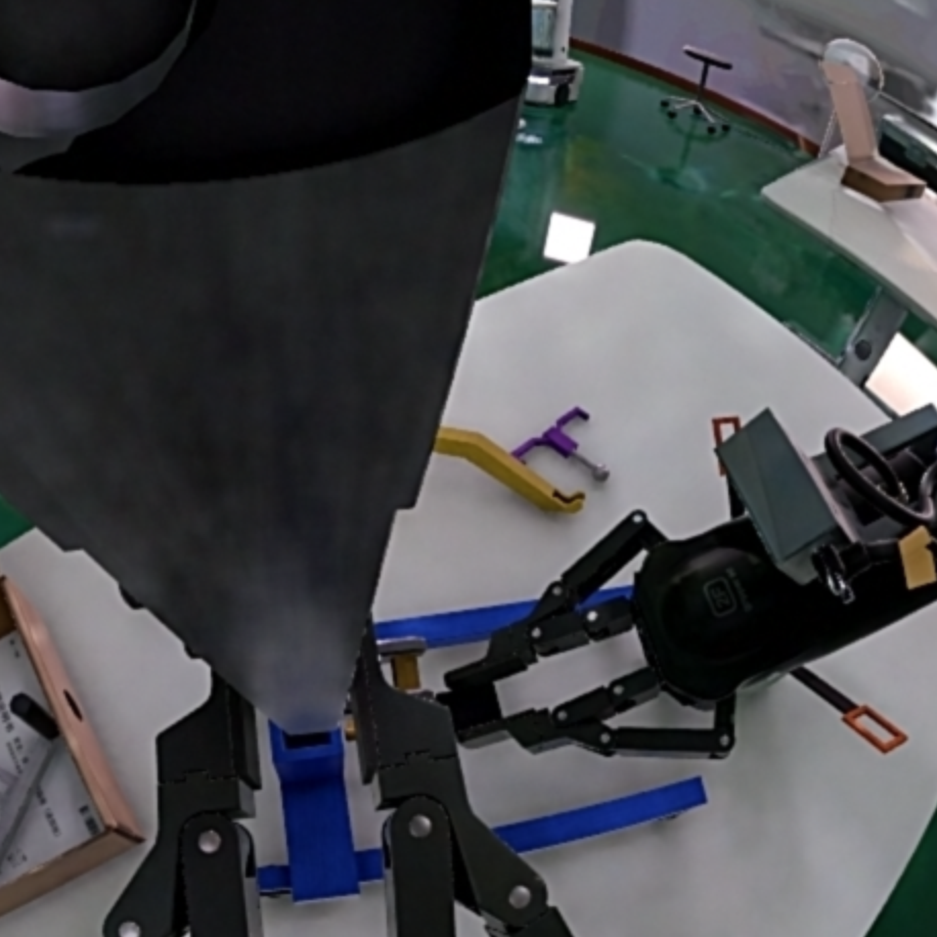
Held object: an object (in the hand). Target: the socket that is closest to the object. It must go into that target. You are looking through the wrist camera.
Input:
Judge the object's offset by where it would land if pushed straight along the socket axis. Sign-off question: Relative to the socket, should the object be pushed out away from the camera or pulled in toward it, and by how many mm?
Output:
Out away from the camera, 5.0 mm
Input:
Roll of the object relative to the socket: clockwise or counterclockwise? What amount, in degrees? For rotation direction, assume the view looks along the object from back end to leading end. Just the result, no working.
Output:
1° clockwise
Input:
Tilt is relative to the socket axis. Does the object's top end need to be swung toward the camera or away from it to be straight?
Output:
The top end needs to be swung away from the camera.
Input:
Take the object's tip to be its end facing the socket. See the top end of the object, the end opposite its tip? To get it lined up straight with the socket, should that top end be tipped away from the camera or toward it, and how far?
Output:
Away from the camera, 14 degrees.
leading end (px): (310, 708)
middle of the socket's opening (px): (304, 724)
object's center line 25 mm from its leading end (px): (308, 701)
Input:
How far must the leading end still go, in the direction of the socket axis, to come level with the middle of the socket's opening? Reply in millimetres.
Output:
Unclear at this size: roughly 22 to 52 mm. A closer look would settle it.
